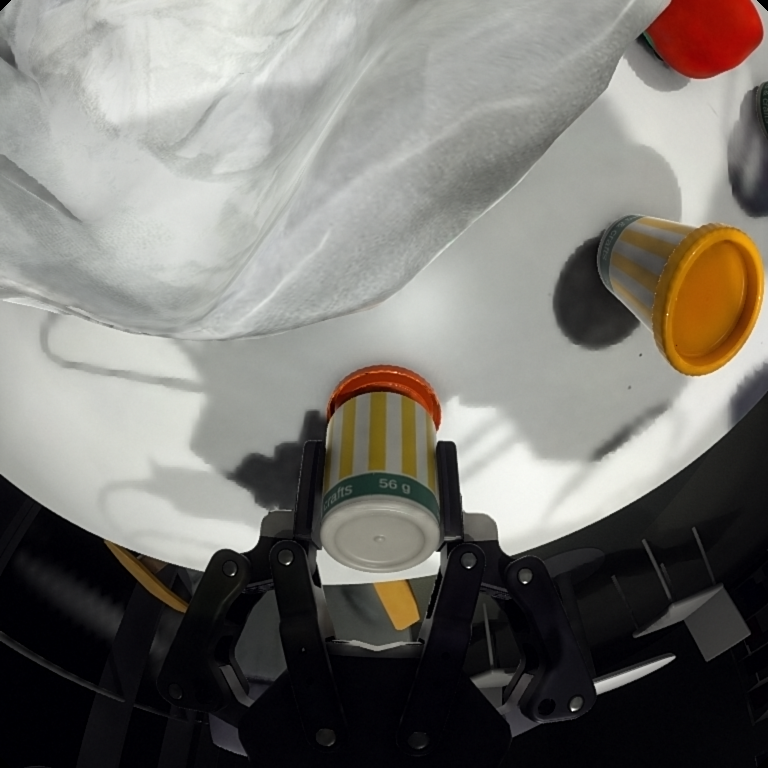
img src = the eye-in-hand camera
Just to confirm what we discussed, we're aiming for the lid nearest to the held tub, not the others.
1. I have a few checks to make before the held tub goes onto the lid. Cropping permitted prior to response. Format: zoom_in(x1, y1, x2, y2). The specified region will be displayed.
zoom_in(220, 320, 500, 600)
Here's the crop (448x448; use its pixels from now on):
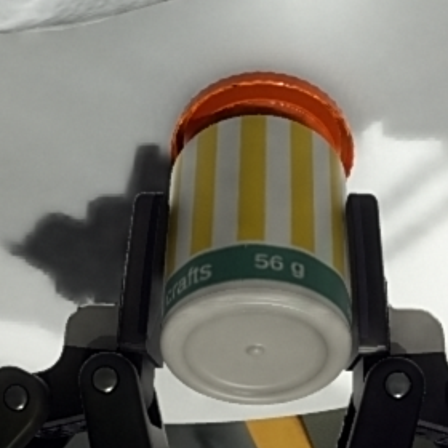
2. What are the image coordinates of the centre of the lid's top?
[262, 162]
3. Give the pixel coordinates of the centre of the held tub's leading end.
[258, 190]
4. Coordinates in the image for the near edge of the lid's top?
[263, 99]
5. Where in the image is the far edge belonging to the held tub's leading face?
[257, 254]
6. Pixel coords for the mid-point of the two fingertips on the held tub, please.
[257, 203]
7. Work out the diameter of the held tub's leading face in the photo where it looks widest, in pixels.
175 px
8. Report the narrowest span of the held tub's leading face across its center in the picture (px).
139 px
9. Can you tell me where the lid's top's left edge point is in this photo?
[186, 160]
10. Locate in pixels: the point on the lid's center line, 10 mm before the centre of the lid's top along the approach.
[261, 186]
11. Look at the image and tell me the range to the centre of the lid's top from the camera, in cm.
16.4 cm
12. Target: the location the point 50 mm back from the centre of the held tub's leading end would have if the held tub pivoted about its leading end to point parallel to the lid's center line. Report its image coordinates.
[254, 352]
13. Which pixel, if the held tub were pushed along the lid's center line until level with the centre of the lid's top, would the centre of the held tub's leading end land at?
[259, 163]
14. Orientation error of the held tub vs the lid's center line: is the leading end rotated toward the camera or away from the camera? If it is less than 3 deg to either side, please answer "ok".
Away
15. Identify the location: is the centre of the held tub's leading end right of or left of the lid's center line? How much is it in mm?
Left, 0.8 mm
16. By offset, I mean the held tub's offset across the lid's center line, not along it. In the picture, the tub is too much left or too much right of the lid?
Too much left
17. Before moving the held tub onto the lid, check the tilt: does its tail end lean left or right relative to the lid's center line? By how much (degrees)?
Right, 0.3 deg
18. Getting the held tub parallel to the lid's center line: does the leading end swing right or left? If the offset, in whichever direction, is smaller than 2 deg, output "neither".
neither
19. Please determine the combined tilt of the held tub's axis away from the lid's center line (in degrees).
4.4 deg
